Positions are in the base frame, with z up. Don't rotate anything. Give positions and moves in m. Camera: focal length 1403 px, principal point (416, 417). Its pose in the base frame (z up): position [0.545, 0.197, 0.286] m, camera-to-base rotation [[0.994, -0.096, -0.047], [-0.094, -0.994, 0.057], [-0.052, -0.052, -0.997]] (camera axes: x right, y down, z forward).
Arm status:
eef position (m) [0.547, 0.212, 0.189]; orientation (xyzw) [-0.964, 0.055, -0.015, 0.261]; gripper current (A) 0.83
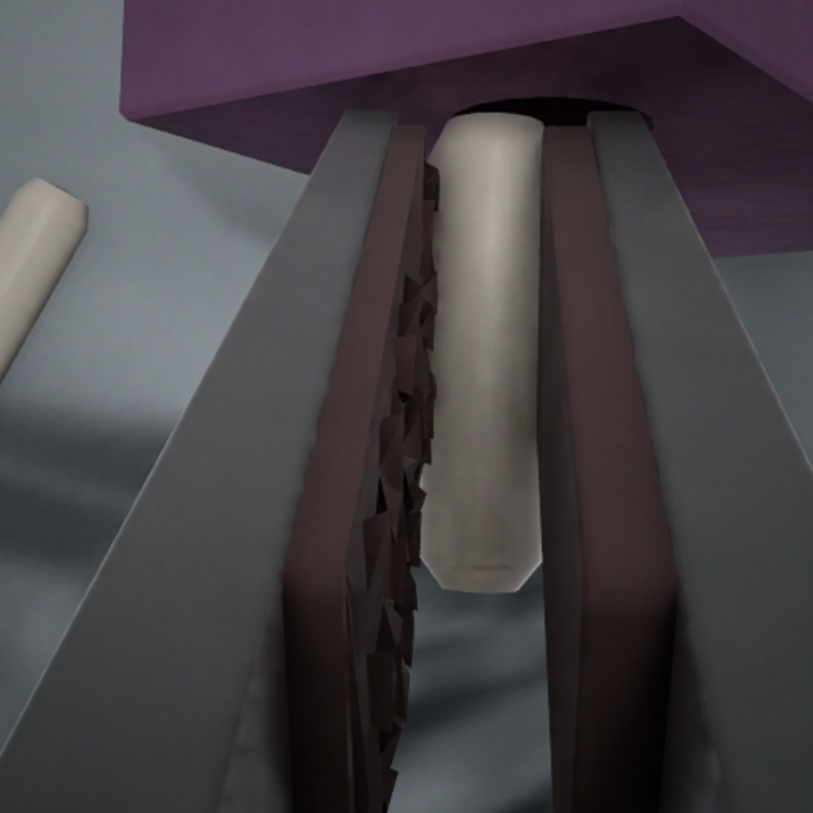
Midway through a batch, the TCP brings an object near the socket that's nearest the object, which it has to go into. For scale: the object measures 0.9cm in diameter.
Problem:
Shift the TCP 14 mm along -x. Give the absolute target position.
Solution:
[0.533, 0.212, 0.189]
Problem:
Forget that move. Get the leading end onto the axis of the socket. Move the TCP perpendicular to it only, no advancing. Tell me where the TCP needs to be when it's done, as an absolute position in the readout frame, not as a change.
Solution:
[0.551, 0.212, 0.186]
